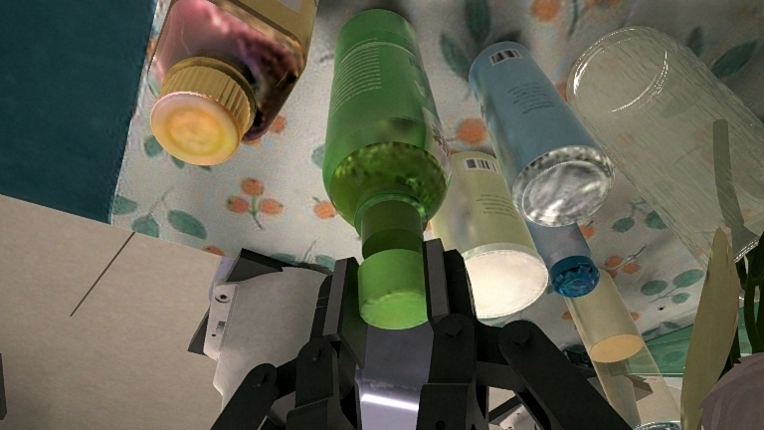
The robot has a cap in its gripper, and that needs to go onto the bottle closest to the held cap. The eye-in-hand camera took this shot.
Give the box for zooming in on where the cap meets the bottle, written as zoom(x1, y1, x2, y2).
zoom(330, 200, 450, 320)
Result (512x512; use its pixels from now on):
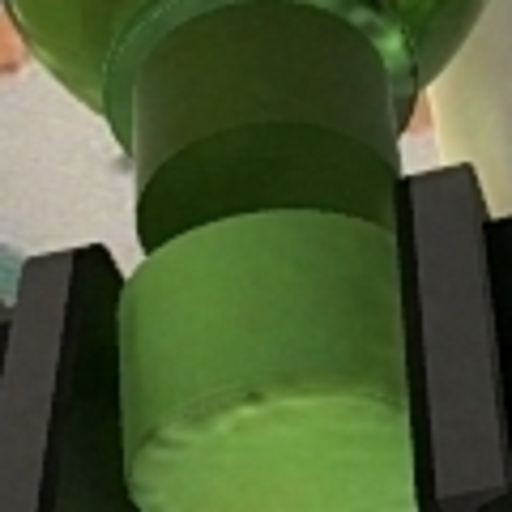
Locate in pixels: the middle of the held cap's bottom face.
(278, 305)
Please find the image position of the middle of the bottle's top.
(271, 220)
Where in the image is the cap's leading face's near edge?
(270, 209)
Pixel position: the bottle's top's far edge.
(278, 309)
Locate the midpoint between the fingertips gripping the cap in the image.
(277, 328)
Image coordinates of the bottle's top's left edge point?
(134, 230)
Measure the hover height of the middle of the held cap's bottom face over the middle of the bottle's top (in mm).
10.7 mm
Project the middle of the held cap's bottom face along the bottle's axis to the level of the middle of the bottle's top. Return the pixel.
(271, 219)
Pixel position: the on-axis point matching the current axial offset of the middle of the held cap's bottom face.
(278, 306)
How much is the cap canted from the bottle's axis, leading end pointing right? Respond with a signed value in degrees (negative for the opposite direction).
-0.3
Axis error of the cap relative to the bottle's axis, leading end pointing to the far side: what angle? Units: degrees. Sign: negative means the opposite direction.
-6.2
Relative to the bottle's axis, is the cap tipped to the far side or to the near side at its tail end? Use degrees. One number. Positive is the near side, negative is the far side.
-6.2
